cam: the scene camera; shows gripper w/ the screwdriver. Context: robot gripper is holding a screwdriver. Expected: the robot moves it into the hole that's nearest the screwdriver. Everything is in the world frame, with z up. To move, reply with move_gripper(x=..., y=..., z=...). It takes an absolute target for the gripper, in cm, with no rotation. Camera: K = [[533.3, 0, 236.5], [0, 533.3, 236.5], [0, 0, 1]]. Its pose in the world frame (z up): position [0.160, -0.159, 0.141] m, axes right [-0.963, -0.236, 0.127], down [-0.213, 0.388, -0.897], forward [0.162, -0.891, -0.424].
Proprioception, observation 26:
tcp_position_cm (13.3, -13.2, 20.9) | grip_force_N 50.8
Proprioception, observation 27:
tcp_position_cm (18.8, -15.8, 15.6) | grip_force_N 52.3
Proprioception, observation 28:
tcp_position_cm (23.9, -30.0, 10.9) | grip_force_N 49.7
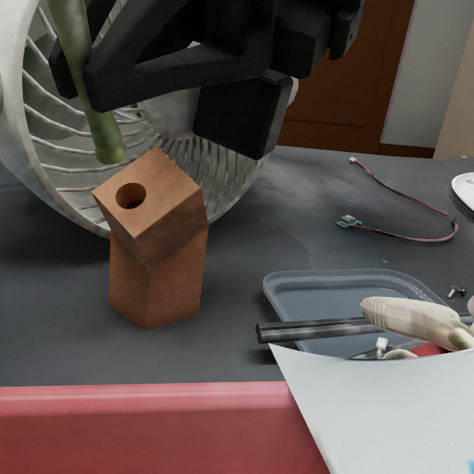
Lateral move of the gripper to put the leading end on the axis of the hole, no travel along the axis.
move_gripper(x=23.7, y=-29.8, z=10.8)
